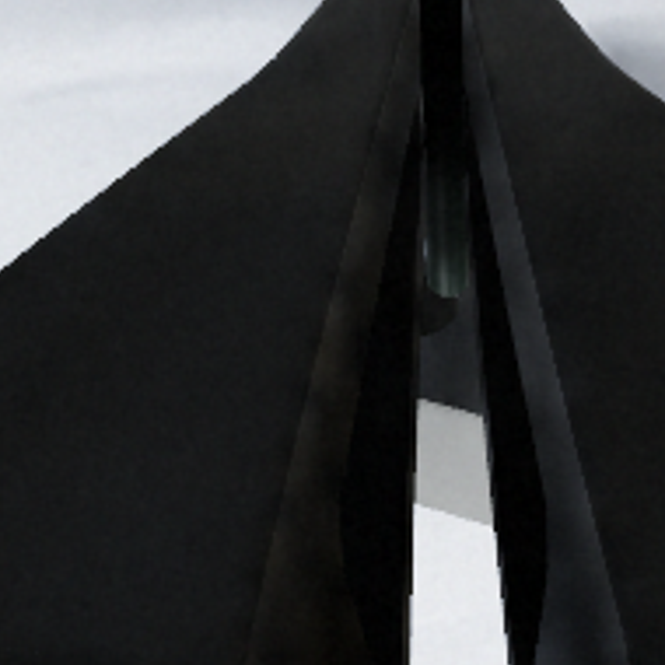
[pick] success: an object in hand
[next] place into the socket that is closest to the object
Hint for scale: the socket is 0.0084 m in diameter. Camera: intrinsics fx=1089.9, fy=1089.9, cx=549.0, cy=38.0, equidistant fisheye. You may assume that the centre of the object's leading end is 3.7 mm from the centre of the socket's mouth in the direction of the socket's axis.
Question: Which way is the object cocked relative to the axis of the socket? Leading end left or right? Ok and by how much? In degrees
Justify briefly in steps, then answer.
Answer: Leading end at (448, 284)
20 mm back along its center line: (444, 147)
If it were straight, that would be at (424, 145)
The difference has a component of 19.0 px right
At about 11.18 px/mm, that's 19.0 / 11.18 = 1.7 mm
Its back end leans asin(1.7 / 20) = 5° that way, so its leading end points left
Final answer: left, 5°

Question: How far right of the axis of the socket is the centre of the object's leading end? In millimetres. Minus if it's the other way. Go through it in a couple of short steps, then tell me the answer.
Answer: Leading end at (448, 284), socket at (420, 303)
Gap along the axis ≈ 3.7 mm
Pushed straight in, it lands at (451, 306)
Its miss has a component of 30.7 px right
Scale that way ≈ 9.5 px/mm
Offset = 30.7 / 9.5 = 3.2 mm
Final answer: 3.2

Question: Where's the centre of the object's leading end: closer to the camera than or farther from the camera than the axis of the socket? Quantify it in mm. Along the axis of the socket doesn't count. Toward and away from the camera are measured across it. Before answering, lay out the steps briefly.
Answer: Leading end at (448, 284), socket at (420, 303)
Gap along the axis ≈ 3.7 mm
Pushed straight in, it lands at (451, 306)
Its miss has a component of 7.8 px closer to the camera
Scale that way ≈ 7.47 px/mm
Offset = 7.8 / 7.47 = 1.0 mm
Final answer: closer, 1.0 mm
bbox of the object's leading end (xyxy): [427, 267, 469, 301]
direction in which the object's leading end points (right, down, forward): [-0.05, 0.77, 0.64]
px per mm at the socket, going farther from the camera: 7.4
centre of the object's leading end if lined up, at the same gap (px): (415, 282)
